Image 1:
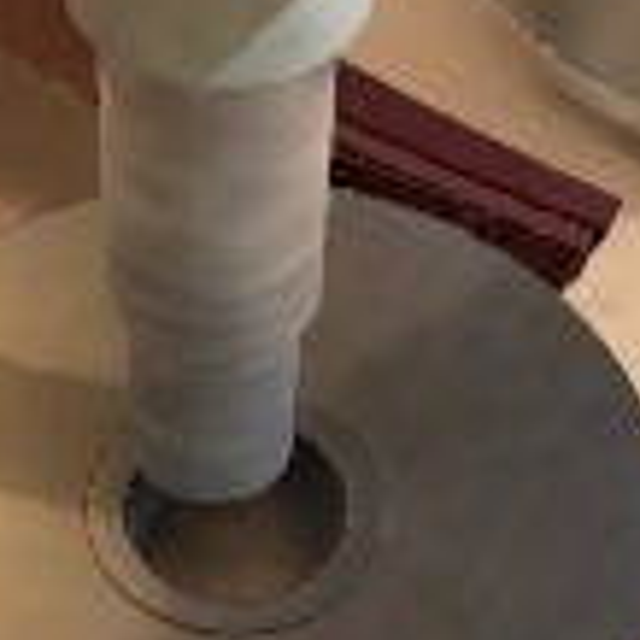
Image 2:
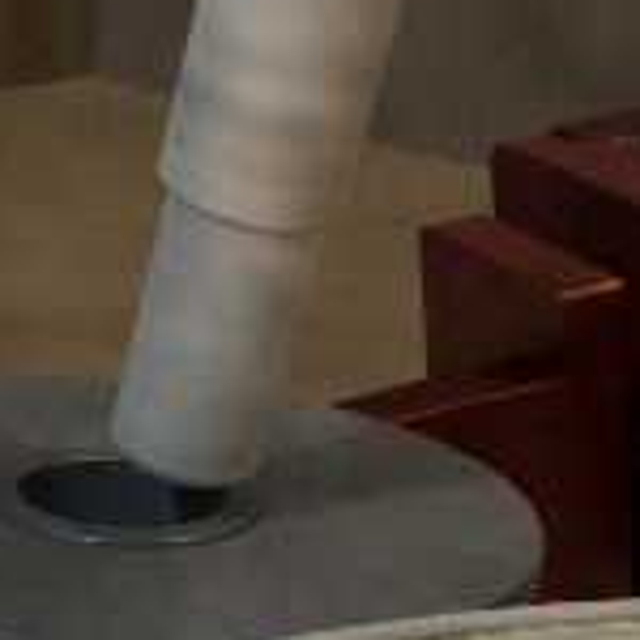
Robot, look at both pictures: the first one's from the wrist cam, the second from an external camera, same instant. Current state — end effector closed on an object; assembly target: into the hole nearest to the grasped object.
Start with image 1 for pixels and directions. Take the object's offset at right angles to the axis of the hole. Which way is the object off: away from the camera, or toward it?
away
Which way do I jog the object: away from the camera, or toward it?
toward
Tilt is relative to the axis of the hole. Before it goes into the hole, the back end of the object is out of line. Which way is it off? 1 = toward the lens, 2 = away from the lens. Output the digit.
2
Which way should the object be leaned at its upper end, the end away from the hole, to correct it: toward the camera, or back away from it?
Toward the camera
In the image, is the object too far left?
Yes
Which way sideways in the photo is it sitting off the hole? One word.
left
